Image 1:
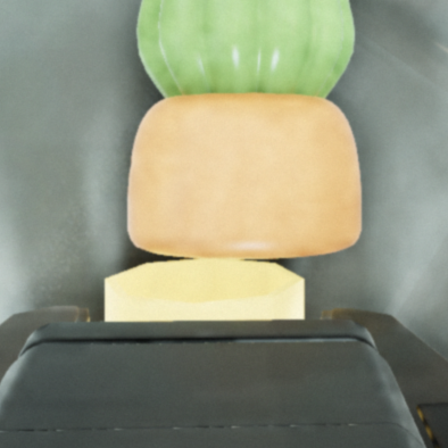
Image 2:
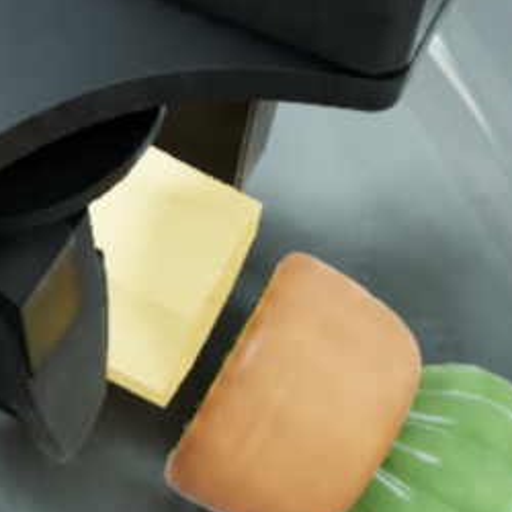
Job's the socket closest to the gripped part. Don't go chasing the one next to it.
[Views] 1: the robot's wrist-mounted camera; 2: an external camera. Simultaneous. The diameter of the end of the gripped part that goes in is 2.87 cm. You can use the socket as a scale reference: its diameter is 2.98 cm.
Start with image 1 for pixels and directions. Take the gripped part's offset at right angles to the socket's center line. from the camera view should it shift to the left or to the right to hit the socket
to the right

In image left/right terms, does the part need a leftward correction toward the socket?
No

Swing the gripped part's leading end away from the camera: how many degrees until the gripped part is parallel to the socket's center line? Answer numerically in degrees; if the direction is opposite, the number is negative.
5.0

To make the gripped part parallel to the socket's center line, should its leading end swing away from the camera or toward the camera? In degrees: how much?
away, 5.0°

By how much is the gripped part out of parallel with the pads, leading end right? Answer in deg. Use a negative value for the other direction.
-1.2
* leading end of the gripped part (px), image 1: (204, 277)
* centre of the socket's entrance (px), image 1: (245, 245)
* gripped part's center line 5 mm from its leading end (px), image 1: (204, 310)
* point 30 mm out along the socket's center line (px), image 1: (245, 443)
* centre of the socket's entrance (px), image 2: (223, 363)
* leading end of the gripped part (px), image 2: (212, 309)
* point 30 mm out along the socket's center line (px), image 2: (24, 250)
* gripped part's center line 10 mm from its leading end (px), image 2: (146, 276)
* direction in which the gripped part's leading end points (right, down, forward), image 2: [0.89, 0.45, 0.02]
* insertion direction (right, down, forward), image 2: [0.87, 0.49, 0.10]
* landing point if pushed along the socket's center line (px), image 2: (243, 327)
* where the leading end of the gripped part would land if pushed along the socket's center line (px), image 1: (203, 246)

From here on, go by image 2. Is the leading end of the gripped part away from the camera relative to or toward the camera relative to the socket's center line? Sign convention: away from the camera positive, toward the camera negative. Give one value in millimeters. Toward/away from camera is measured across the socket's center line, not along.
3.0

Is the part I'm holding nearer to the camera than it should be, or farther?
It's farther than it should be.

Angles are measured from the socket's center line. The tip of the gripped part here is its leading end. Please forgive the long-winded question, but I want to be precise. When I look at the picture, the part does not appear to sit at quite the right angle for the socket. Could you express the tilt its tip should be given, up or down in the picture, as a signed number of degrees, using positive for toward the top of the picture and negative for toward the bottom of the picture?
-3.1°

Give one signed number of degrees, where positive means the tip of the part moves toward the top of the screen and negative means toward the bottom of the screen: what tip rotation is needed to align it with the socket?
-3.1
